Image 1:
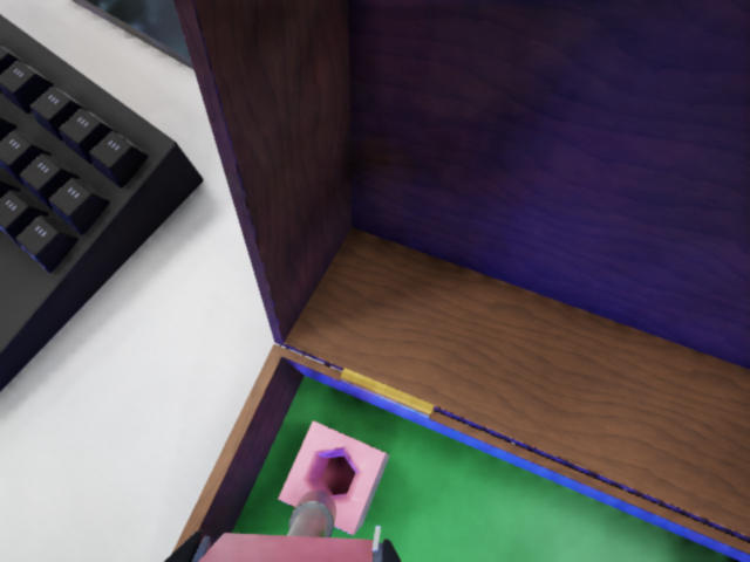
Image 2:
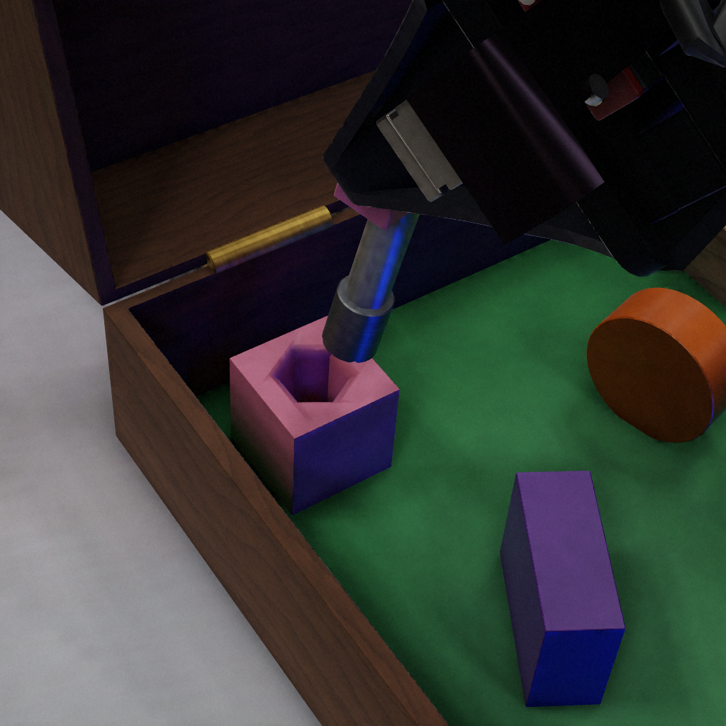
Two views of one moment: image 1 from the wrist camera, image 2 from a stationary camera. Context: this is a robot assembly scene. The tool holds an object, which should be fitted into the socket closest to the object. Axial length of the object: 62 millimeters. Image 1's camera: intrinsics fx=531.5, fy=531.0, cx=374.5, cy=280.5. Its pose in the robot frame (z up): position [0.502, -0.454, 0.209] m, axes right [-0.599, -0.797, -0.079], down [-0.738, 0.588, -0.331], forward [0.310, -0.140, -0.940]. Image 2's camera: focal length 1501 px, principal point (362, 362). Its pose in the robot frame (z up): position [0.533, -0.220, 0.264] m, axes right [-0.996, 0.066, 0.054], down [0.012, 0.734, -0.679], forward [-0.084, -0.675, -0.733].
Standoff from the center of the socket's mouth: 0.0165 m
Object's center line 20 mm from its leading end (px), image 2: (374, 271)
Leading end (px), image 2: (349, 342)
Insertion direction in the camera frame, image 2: [-0.05, 0.68, 0.73]
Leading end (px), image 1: (316, 511)
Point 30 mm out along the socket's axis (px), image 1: (314, 477)
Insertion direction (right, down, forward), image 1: [0.08, 0.33, 0.94]
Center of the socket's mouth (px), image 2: (314, 373)
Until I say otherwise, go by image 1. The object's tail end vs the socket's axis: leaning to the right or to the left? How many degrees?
5 deg right
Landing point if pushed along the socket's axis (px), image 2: (345, 397)
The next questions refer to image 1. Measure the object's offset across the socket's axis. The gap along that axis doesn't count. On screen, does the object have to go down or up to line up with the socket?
Up
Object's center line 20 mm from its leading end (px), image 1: (308, 531)
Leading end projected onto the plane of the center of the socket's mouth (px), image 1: (325, 507)
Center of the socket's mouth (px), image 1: (332, 476)
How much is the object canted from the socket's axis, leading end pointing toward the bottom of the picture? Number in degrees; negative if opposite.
-9
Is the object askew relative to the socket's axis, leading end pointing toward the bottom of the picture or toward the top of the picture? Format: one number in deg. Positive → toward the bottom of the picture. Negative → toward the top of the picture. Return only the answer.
-9
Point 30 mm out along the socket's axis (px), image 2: (319, 269)
